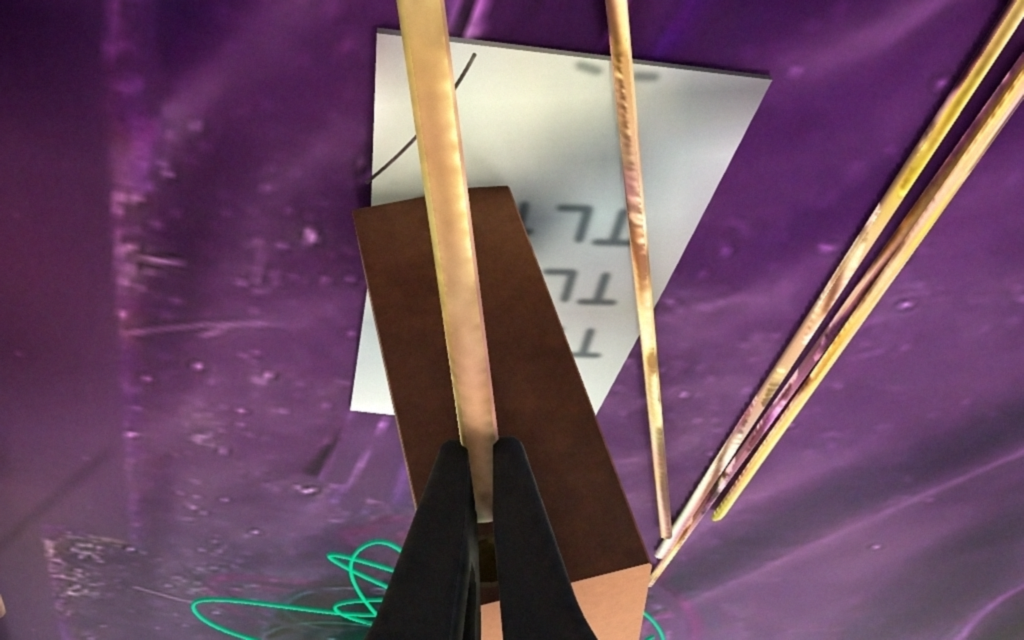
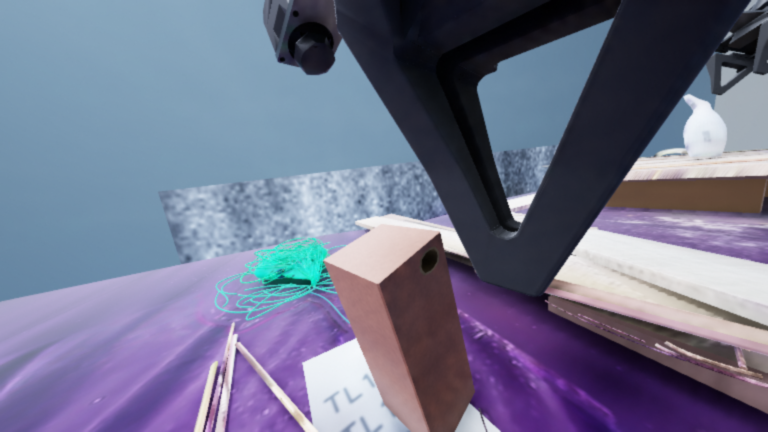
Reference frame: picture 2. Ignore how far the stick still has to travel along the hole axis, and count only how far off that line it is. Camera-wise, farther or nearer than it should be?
Nearer
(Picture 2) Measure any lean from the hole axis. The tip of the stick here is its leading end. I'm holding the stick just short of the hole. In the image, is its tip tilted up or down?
Up
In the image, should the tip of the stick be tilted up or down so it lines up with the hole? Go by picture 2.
down
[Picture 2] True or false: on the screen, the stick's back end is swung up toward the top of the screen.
False
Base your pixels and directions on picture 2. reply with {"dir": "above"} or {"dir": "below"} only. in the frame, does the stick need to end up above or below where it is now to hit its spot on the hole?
{"dir": "below"}
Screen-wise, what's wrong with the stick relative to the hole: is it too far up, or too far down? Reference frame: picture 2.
It's too far up on the screen.
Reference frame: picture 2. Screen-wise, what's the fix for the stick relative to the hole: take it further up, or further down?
Take it further down on the screen.
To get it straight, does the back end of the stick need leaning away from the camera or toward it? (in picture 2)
Toward the camera
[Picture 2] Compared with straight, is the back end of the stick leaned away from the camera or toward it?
Away from the camera
